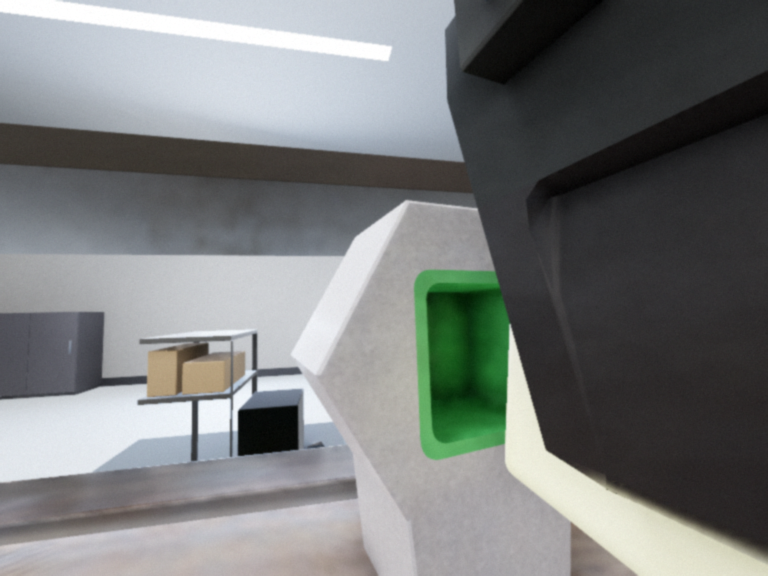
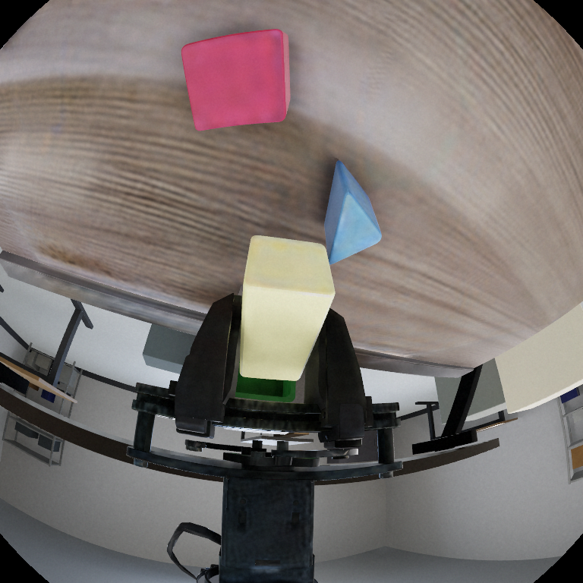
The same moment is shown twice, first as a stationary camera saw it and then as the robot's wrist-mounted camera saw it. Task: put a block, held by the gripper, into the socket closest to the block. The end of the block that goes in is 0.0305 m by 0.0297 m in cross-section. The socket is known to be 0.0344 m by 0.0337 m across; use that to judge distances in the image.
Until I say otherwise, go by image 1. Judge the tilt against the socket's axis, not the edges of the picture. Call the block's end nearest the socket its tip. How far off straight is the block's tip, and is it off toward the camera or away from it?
3°, toward the camera
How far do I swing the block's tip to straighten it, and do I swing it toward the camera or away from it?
3°, away from the camera
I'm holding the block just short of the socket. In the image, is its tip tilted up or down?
Up
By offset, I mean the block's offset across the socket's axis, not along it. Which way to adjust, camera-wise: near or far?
Far.
